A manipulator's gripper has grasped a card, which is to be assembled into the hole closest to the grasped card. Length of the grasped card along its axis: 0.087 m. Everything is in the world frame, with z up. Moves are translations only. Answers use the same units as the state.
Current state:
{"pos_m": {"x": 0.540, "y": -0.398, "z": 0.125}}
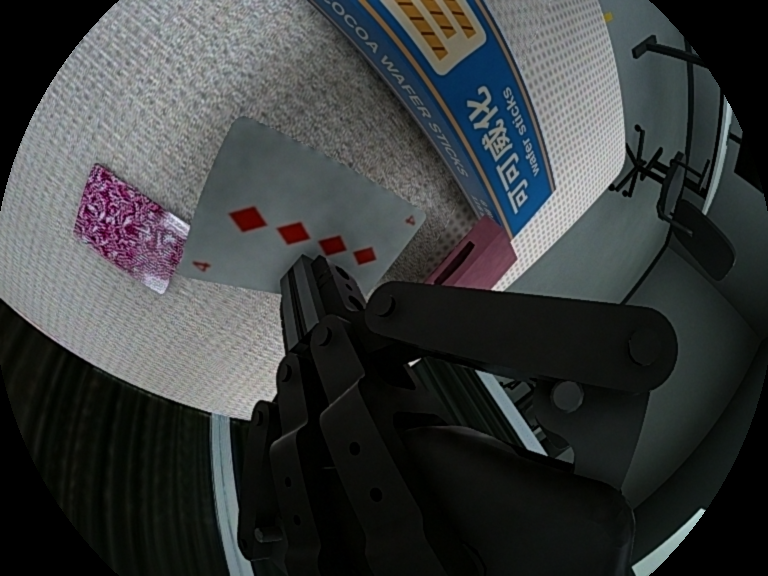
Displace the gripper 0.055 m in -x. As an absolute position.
{"x": 0.485, "y": -0.398, "z": 0.125}
